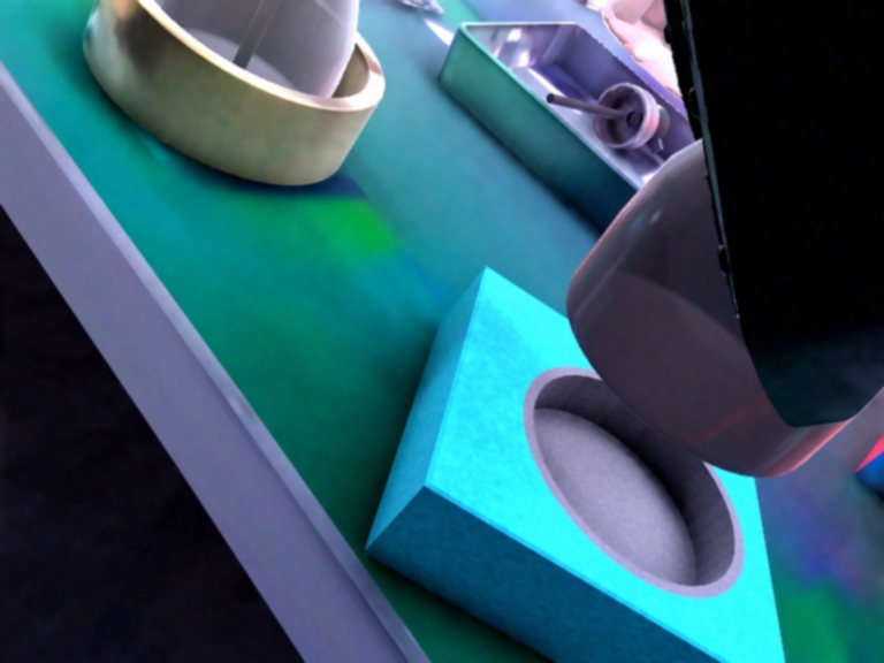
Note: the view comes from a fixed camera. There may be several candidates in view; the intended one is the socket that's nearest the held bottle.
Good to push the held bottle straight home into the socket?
No. Swing the held bottle's rear end 3 deg down in the image and 2 deg away from the camera, pivoting on its leading end. Move the held bottle 11 mm down in the image and 18 mm away from the camera. Then guide it straight in.

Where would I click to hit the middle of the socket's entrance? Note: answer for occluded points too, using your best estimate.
[636, 472]

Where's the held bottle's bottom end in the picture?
[682, 367]

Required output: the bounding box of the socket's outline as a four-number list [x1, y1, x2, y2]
[533, 375, 735, 585]

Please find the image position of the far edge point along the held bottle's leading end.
[724, 330]

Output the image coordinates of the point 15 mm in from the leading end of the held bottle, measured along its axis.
[722, 323]

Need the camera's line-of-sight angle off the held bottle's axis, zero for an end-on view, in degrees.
64 deg

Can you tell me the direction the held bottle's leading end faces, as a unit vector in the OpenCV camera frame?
[-0.46, 0.69, 0.55]

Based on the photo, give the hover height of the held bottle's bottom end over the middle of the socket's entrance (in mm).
40 mm

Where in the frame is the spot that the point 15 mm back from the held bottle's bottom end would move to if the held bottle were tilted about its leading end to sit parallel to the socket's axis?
[726, 325]

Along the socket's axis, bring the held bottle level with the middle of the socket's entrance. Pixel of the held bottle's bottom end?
[579, 465]
